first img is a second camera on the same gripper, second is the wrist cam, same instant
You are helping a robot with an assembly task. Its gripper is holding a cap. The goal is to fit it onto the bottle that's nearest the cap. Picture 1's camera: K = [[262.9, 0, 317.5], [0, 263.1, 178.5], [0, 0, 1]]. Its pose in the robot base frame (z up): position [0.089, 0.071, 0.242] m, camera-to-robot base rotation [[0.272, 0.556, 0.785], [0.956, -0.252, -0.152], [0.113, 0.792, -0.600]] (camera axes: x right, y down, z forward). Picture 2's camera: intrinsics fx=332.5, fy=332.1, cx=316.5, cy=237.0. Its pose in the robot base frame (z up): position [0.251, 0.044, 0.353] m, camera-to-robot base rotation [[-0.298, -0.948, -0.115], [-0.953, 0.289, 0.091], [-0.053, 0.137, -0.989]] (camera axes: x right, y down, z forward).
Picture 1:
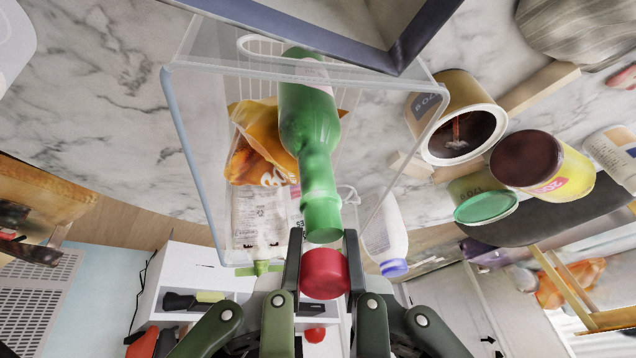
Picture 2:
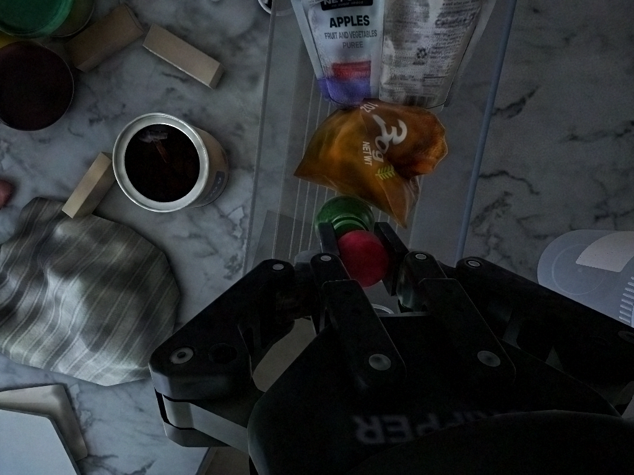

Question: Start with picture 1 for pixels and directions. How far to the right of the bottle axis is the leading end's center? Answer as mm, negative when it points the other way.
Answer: -2.7
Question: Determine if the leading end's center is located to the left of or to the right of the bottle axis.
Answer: Left
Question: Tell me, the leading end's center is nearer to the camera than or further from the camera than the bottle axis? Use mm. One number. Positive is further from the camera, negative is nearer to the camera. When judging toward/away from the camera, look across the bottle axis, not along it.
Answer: -2.3
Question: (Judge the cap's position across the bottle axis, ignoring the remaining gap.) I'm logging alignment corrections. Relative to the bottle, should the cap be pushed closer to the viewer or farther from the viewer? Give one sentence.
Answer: It should be pushed farther from the viewer.
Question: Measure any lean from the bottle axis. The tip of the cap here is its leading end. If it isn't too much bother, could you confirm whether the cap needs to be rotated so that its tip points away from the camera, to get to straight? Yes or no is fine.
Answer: No
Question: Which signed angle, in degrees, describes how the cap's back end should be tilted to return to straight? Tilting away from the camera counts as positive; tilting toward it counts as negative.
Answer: +18°
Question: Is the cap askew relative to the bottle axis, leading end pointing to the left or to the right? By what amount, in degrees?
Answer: 7° right
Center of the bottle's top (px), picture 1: [324, 236]
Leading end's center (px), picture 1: [323, 262]
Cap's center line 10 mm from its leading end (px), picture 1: [322, 279]
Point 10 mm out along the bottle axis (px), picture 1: [327, 253]
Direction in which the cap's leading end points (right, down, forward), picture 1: [0.03, -0.58, 0.81]
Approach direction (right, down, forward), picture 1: [-0.11, -0.79, 0.60]
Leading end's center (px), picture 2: [357, 252]
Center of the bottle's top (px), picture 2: [349, 243]
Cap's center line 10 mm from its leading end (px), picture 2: [361, 262]
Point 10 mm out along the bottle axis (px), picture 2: [350, 246]
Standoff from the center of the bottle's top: 15.3 mm
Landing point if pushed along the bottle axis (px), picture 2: [355, 247]
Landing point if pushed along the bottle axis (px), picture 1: [319, 235]
